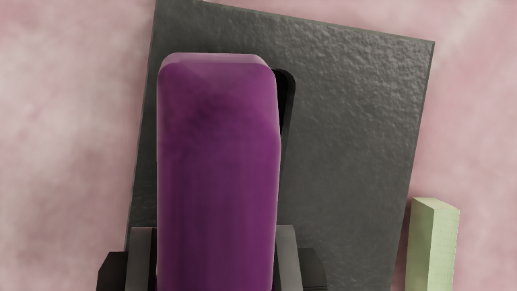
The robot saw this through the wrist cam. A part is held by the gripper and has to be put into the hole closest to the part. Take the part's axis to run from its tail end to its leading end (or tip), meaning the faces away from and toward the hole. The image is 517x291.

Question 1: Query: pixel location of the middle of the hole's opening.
x=228, y=180

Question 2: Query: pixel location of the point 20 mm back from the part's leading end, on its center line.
x=215, y=198

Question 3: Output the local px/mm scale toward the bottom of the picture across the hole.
3.4

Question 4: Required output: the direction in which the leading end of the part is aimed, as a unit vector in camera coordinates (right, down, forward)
[-0.11, -0.30, 0.95]

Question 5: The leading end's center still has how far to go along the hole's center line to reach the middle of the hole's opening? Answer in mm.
Hard to tell from nearly end-on: roughly 3 to 20 mm. A look from the side would help.

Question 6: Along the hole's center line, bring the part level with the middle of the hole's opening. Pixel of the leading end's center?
x=211, y=166

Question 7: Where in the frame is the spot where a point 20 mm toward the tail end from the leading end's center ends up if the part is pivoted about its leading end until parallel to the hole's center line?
x=216, y=184

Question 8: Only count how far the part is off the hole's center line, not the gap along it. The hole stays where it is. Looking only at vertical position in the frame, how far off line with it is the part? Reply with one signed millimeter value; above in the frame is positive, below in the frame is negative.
+4.1 mm

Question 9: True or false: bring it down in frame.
True

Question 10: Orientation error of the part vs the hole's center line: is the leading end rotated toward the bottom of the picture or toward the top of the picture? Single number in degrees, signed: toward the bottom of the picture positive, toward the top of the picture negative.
-10

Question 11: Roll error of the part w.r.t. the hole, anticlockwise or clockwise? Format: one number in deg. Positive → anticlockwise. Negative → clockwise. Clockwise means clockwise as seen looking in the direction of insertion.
7

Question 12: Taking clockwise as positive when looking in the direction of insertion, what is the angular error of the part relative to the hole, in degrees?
-7°
